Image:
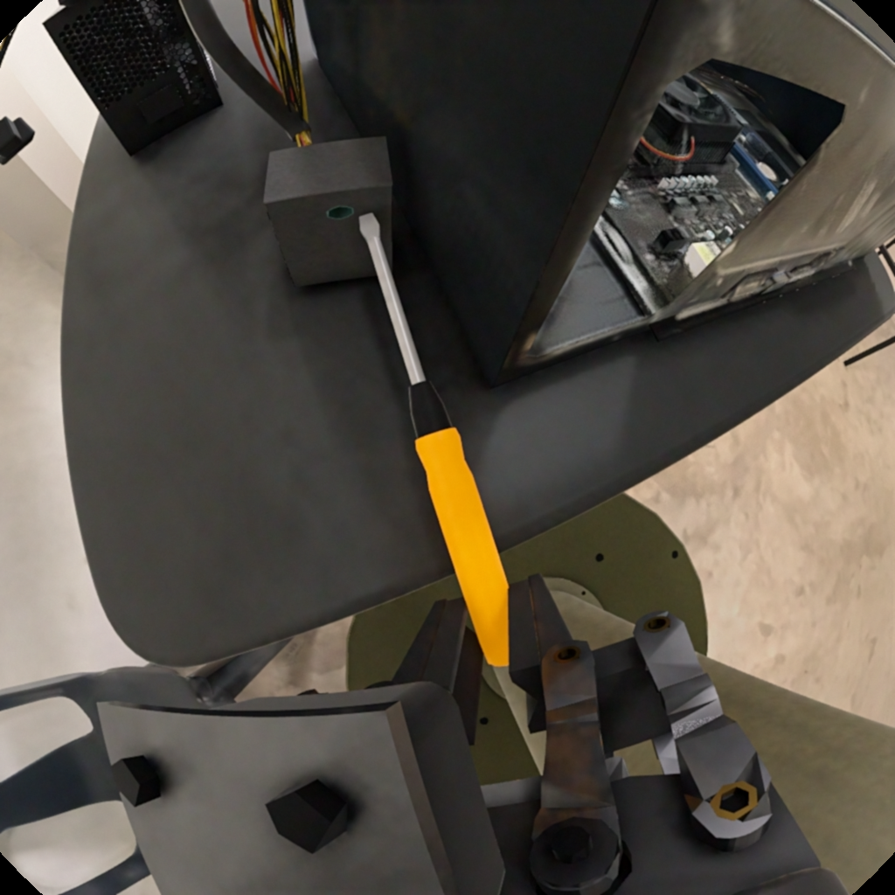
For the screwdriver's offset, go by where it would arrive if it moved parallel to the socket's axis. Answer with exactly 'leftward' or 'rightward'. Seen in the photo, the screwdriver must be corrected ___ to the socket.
leftward
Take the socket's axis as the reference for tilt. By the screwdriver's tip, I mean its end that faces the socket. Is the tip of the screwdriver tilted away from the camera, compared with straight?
No
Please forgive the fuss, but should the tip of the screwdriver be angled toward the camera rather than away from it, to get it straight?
No
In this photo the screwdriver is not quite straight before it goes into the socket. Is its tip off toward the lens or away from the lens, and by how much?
Toward the lens, 5.8°
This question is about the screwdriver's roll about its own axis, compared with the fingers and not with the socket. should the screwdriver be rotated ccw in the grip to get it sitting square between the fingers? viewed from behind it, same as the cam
yes
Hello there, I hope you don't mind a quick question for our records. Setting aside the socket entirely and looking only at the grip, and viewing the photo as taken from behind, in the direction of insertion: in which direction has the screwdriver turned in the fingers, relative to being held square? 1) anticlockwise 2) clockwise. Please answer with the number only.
2
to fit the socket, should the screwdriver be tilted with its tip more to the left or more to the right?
right
